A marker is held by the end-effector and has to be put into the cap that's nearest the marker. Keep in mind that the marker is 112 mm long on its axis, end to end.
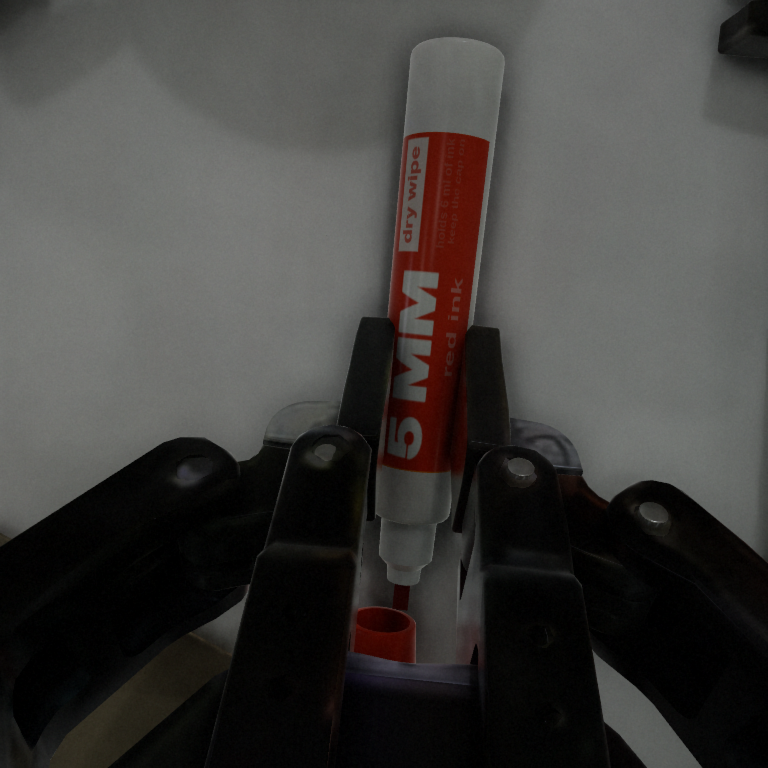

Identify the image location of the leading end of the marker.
(400, 606)
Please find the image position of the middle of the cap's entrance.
(381, 620)
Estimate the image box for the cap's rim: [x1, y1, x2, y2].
[353, 608, 409, 632]
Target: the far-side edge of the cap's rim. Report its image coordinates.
(383, 608)
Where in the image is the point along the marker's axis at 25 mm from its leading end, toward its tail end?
(412, 490)
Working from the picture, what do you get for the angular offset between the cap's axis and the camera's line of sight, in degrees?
67
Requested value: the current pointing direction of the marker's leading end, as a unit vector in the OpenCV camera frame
[-0.10, 0.99, 0.11]
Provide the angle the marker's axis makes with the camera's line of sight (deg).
66
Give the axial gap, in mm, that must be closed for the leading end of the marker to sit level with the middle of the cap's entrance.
4.1 mm
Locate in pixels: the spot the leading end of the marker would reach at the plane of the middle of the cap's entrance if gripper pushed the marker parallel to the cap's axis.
(398, 625)
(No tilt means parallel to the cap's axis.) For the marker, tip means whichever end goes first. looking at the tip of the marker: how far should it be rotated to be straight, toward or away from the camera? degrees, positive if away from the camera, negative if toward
-2°
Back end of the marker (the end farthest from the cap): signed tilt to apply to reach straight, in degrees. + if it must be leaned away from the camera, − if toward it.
2°
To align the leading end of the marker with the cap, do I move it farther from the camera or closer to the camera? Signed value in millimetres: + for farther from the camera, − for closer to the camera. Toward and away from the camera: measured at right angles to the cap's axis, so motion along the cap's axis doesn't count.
1.8
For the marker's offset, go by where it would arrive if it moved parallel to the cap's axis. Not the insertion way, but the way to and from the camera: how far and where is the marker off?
1.8 mm too close to the camera
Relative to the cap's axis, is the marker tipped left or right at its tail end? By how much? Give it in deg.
0 degrees
